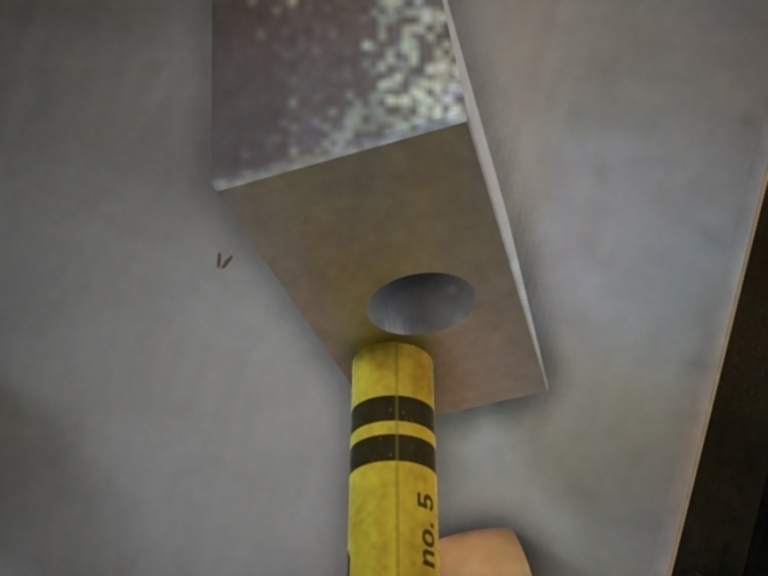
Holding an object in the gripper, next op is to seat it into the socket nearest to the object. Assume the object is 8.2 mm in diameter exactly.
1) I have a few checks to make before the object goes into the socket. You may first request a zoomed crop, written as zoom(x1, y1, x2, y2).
zoom(90, 126, 540, 576)
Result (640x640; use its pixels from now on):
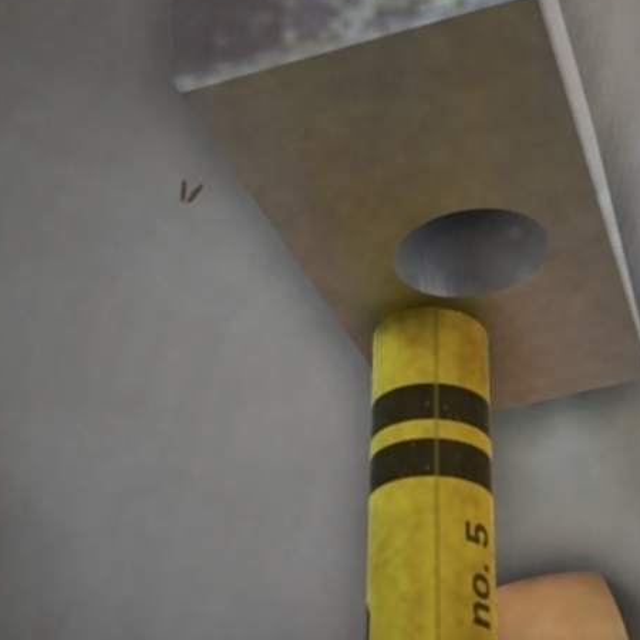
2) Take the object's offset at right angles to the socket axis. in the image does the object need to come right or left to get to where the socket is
right
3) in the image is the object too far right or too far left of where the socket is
too far left
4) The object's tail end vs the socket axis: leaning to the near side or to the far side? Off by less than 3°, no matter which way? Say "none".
none
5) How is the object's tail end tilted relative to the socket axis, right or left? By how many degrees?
Left, 6.2°
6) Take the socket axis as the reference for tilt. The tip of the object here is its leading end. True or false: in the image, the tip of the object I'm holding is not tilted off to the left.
True
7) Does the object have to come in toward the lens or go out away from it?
in
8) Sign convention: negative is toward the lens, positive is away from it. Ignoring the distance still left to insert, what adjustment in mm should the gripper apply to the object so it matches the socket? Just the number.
-8.8
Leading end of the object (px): [430, 334]
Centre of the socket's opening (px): [472, 255]
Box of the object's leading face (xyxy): [373, 304, 487, 362]
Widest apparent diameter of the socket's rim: 158 px
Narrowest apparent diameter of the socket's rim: 86 px
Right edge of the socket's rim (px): [550, 244]
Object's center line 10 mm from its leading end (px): [430, 462]
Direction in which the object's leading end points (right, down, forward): [0.00, -0.82, 0.57]
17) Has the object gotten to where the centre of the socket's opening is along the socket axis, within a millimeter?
Yes
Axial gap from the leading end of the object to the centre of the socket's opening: 0.5 mm
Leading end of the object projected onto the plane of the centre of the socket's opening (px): [429, 328]
